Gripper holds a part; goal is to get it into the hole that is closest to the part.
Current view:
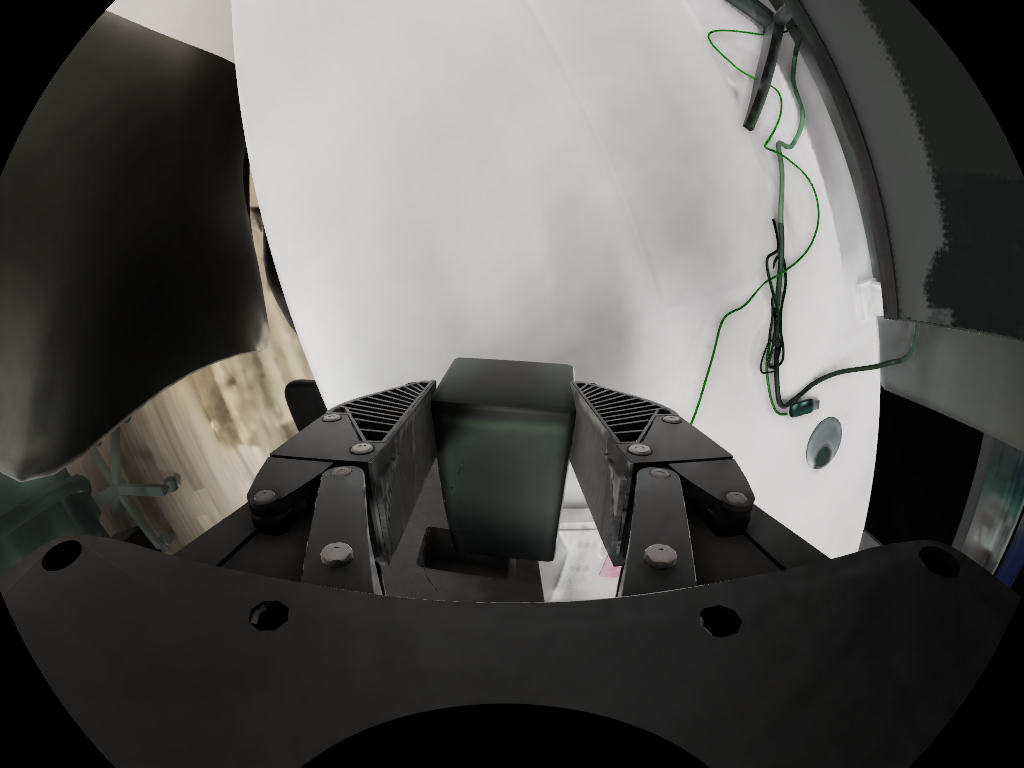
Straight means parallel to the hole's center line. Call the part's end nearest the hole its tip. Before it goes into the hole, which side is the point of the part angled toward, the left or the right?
It's angled toward the right.

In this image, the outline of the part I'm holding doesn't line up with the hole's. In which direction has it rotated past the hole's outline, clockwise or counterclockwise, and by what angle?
Clockwise, 7°.

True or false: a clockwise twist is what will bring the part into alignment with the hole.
False

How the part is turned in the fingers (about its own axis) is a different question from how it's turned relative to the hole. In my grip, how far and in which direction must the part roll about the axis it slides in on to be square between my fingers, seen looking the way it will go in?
8° counterclockwise

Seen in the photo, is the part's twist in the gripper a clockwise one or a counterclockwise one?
It's a clockwise twist.

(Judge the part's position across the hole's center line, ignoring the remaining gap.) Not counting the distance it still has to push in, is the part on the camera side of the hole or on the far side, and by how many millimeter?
On the camera side, 2 mm.

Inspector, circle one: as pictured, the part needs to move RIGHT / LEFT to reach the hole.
Left

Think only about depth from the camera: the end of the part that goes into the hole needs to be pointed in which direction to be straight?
Toward the camera

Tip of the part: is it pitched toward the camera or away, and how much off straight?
Away, 18°

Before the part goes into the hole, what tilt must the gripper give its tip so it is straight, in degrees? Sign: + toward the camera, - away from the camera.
+18°
